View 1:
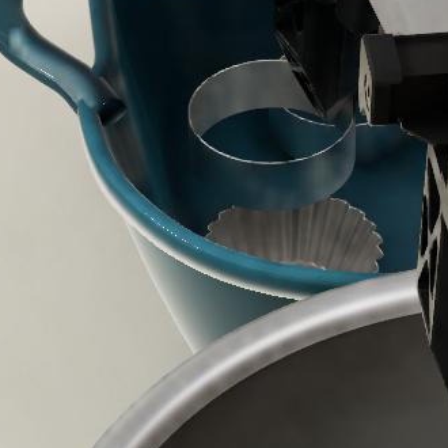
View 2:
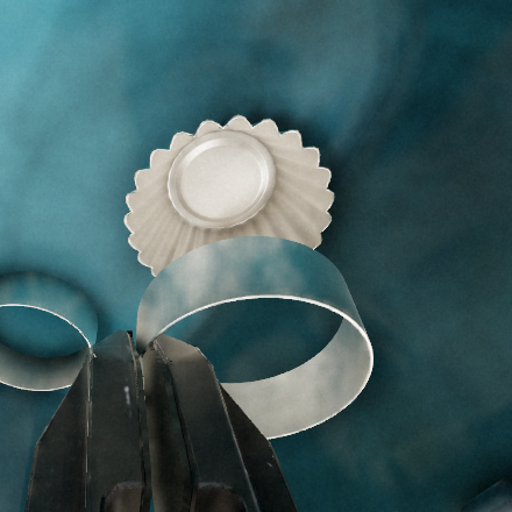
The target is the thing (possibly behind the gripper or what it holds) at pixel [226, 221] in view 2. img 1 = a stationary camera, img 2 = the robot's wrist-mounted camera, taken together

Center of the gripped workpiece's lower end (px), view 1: (272, 157)
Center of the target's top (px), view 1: (292, 246)
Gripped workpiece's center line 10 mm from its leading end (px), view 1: (272, 130)
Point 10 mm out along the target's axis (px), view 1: (292, 220)
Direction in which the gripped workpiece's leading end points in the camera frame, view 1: [0.01, 0.73, 0.69]
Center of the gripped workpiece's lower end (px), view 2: (239, 321)
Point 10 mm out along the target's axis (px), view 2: (229, 244)
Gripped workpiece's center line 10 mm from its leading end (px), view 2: (245, 354)
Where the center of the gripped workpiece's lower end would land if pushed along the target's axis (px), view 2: (229, 244)
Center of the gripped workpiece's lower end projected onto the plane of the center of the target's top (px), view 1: (273, 235)
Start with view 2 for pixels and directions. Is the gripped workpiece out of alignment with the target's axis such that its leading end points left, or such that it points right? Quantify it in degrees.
1° left
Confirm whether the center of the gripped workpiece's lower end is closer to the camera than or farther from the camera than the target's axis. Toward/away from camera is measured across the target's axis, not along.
Farther
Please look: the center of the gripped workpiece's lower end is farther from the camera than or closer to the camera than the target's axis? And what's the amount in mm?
7 mm farther
